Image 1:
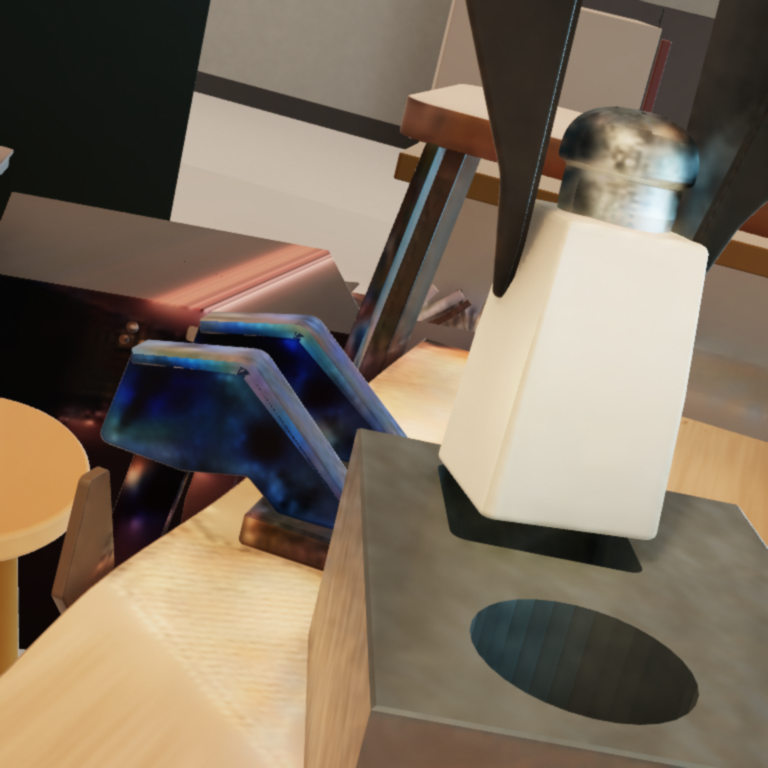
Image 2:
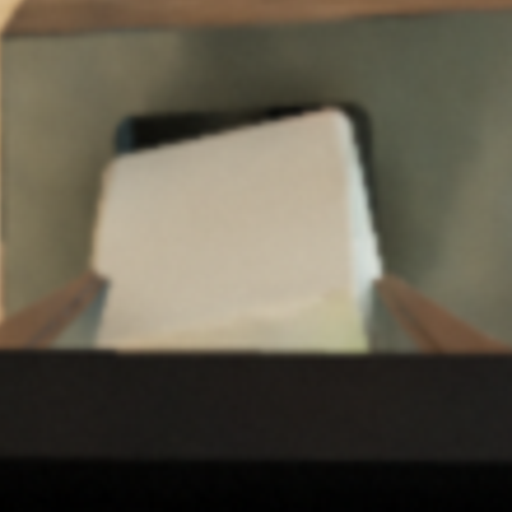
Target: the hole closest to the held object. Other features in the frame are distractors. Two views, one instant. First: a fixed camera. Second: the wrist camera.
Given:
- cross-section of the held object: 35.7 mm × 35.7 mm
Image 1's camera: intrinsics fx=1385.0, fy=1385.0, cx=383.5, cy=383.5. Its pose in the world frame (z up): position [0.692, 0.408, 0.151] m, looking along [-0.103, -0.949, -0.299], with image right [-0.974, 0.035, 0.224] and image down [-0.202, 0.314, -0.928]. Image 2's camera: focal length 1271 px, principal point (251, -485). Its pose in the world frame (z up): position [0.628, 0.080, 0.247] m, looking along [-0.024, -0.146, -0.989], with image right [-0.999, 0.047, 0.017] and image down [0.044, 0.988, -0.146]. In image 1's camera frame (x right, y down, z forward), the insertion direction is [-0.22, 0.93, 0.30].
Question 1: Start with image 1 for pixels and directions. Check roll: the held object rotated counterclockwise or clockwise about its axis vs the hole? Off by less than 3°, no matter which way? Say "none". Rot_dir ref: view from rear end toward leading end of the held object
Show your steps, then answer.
Across its leading end, its midline runs from (456, 485) to (624, 509)
Matched to the hole, that would run from (453, 480) to (629, 514)
So it's rolled about 9° counterclockwise
Answer: counterclockwise
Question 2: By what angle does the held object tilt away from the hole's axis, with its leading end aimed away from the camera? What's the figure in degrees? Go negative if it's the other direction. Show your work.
Leading end at (541, 497)
50 mm back along its center line: (605, 250)
If it were straight, that would be at (611, 254)
The difference has a component of 3.0 px farther from the camera
At about 0.93 px/mm, that's 3.0 / 0.93 = 3.2 mm
Its rear end leans asin(3.2 / 50) = 4° that way, so its leading end points closer to the camera
Answer: -4
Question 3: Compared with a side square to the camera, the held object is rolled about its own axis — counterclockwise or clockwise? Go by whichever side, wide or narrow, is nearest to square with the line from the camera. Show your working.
Across its leading end, its midline runs from (456, 485) to (624, 509)
Square to the camera, that would run from (454, 474) to (631, 521)
So it's rolled about 23° counterclockwise
Answer: counterclockwise
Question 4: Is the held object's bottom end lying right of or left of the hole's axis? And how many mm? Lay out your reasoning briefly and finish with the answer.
Leading end at (541, 497), hole at (535, 515)
Gap along the axis ≈ 4.3 mm
Pushed straight in, it lands at (536, 517)
Its miss has a component of 1.7 px right
Scale that way ≈ 5.11 px/mm
Offset = 1.7 / 5.11 = 0.3 mm
Answer: right, 0.3 mm
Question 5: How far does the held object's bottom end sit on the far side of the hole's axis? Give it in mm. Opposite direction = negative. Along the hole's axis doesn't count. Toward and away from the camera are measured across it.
-0.7
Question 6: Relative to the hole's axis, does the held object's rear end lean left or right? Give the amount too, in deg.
left, 1°
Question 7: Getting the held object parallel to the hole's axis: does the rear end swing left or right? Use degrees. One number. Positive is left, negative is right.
-1
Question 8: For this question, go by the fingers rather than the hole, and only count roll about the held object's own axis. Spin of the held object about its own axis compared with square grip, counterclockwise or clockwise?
counterclockwise
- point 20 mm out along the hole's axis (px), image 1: (561, 422)
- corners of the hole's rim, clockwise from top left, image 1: (436, 462), (607, 496), (645, 575), (451, 537)
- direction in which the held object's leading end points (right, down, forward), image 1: [-0.21, 0.95, 0.23]
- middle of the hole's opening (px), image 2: (247, 247)
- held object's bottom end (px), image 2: (249, 265)
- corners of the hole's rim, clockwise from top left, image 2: (113, 116), (370, 102), (386, 381), (121, 397)
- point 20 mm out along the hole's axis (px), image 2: (250, 313)
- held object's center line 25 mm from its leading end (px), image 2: (250, 340)
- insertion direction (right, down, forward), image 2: [-0.02, 0.15, 0.99]
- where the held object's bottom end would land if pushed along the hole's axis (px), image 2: (249, 252)
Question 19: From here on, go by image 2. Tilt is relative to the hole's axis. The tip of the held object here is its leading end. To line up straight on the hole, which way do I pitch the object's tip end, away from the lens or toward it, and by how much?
Toward the lens, 4°
